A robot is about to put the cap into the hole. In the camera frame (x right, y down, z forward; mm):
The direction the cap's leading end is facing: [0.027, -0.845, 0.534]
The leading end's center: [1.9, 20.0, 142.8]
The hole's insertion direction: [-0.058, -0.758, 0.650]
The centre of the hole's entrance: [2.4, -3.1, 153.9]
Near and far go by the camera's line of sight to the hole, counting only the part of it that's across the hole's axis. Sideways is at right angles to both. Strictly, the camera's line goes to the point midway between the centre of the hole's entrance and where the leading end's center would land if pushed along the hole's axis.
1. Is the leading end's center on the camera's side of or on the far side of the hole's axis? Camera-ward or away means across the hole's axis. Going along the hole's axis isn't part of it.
Far side
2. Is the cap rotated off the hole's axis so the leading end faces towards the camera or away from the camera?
Towards
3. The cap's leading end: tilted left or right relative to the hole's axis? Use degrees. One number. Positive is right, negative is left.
5
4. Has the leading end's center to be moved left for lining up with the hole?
No
